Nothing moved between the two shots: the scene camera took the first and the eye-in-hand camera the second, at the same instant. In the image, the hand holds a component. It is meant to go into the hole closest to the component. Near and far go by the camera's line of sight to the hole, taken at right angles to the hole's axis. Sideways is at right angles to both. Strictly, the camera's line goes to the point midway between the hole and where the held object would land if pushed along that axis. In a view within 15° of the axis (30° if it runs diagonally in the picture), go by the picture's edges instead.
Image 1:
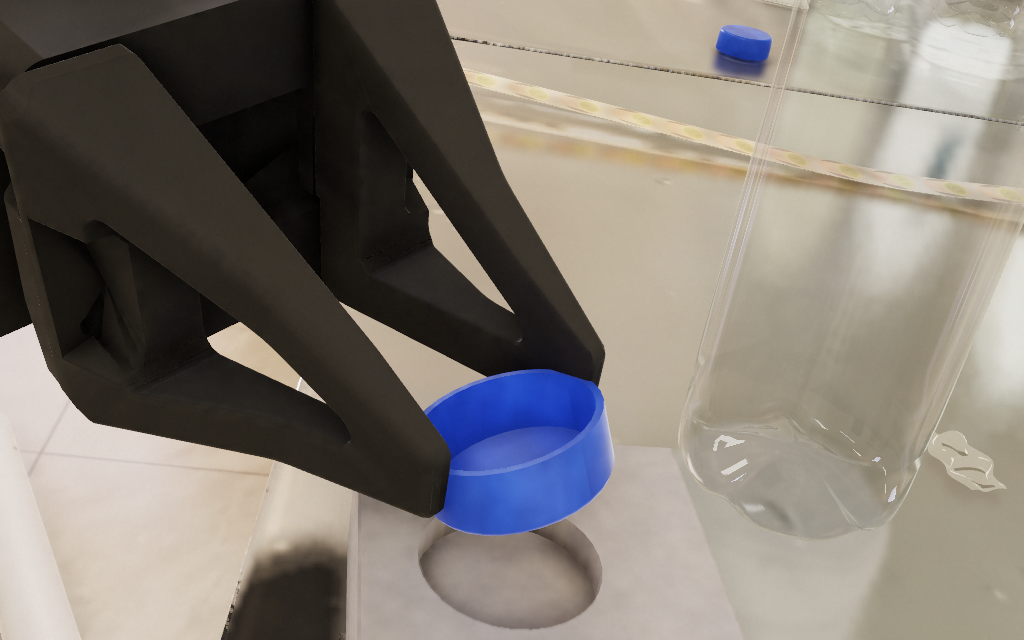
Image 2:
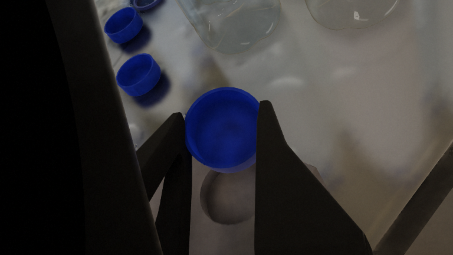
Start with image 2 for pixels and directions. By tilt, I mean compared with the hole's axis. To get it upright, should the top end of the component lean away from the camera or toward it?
away
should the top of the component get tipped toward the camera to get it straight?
no
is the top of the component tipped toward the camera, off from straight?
yes
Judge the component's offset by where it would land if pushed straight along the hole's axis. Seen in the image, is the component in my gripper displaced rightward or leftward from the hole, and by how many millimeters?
Rightward, 12.1 mm
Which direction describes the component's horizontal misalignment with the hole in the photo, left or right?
Right
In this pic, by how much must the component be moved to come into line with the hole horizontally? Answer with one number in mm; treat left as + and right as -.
+12.1 mm
